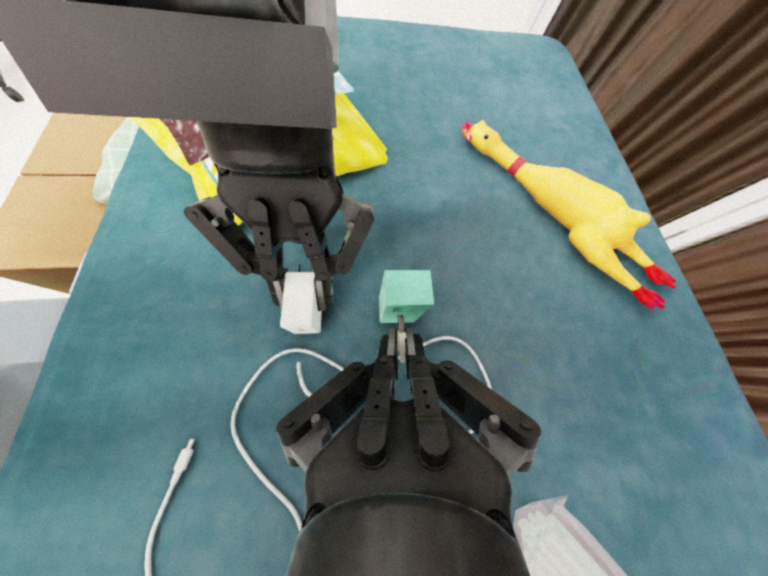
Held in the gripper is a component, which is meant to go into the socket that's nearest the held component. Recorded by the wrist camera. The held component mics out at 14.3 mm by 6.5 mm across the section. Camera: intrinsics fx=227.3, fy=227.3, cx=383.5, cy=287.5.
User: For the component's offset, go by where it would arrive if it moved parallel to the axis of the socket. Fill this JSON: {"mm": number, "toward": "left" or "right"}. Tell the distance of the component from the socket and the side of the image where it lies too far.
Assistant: {"mm": 1.7, "toward": "right"}
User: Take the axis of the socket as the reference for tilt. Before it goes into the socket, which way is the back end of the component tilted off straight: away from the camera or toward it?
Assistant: The back end is tilted 20.3° away from the camera.
